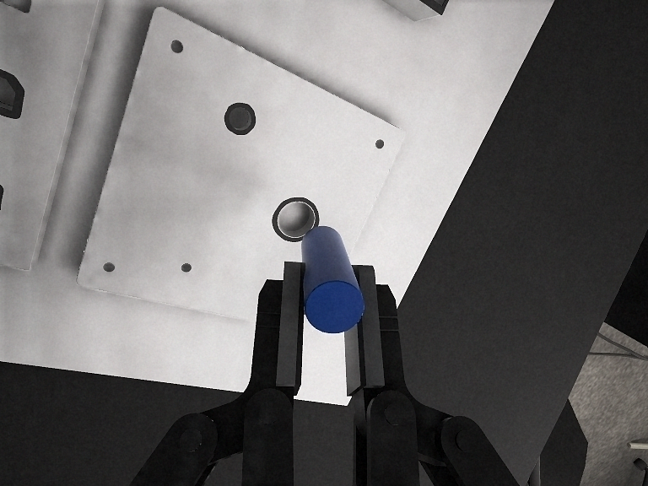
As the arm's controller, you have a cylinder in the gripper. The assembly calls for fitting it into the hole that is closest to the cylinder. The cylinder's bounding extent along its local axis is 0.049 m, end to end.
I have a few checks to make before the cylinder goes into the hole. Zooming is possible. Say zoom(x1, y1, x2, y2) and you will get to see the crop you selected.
zoom(250, 170, 430, 350)
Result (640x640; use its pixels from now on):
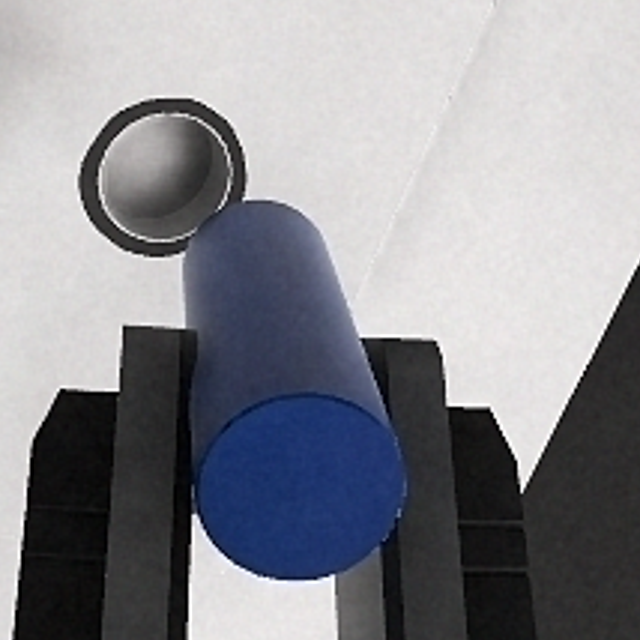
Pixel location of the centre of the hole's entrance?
(165, 178)
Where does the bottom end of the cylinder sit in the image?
(256, 269)
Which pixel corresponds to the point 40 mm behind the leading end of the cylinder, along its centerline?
(290, 436)
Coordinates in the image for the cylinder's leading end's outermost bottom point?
(256, 337)
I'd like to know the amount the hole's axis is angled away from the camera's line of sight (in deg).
23 deg
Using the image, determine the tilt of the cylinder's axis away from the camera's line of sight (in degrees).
20 deg
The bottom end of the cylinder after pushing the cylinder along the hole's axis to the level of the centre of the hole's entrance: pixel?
(179, 176)
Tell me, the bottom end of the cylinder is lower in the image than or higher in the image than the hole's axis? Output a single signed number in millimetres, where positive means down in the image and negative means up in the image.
0
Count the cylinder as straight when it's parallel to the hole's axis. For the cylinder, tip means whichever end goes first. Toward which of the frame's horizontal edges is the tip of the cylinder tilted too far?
Toward the bottom edge
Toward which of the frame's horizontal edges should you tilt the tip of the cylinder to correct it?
Toward the top edge
